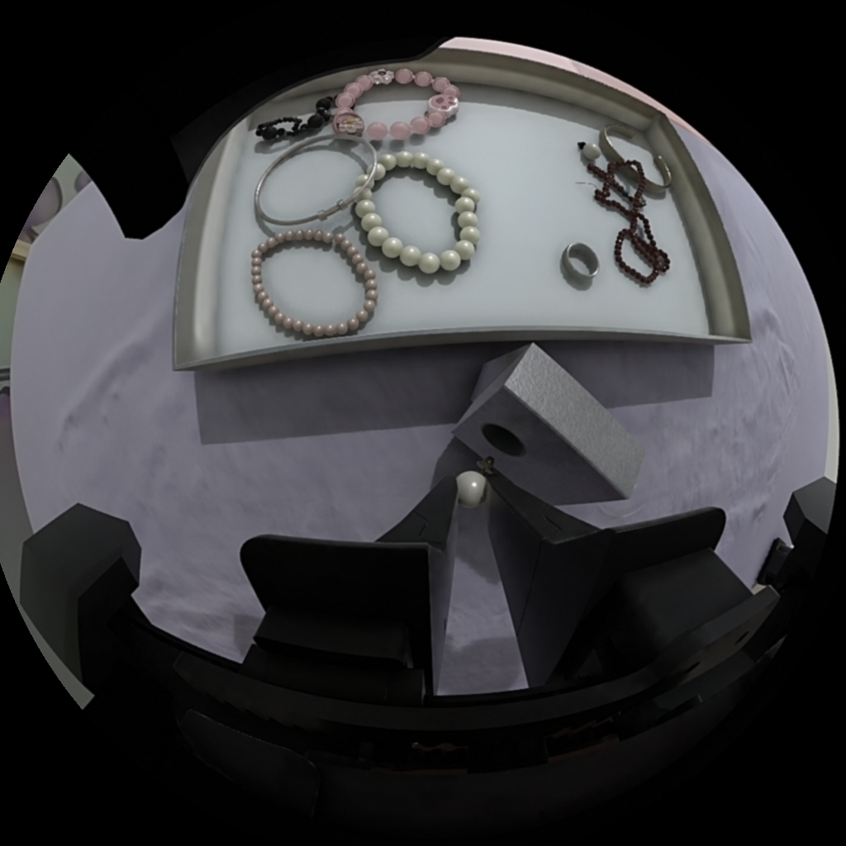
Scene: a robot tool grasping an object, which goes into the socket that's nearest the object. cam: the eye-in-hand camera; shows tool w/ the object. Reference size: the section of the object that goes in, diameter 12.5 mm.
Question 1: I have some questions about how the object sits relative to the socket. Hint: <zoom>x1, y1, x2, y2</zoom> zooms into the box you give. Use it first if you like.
<zoom>440, 400, 560, 520</zoom>
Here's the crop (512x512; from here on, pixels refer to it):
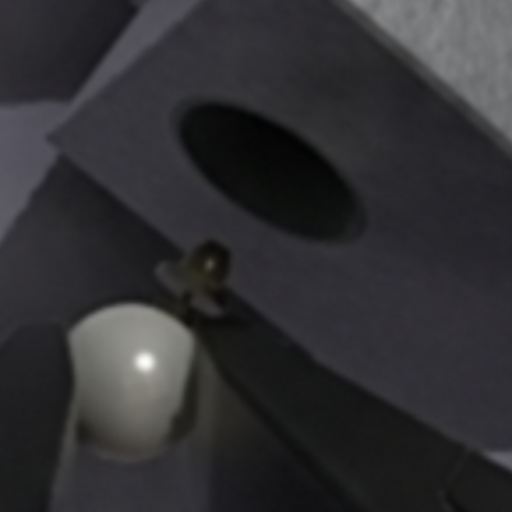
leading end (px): (221, 245)
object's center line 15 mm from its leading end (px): (122, 392)
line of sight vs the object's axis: 75 degrees
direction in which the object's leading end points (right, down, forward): [0.58, -0.78, 0.22]
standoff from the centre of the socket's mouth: 5.0 mm
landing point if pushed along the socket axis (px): (250, 200)
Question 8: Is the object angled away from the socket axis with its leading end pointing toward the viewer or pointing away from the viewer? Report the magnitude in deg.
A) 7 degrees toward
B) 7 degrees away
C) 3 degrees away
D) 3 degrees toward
A
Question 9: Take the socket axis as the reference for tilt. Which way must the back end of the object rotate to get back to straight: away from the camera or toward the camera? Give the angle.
Toward the camera, 7°
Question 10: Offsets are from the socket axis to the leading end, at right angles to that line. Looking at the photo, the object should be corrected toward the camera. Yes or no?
Yes
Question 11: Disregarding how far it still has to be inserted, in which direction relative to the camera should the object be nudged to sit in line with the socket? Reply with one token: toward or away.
toward
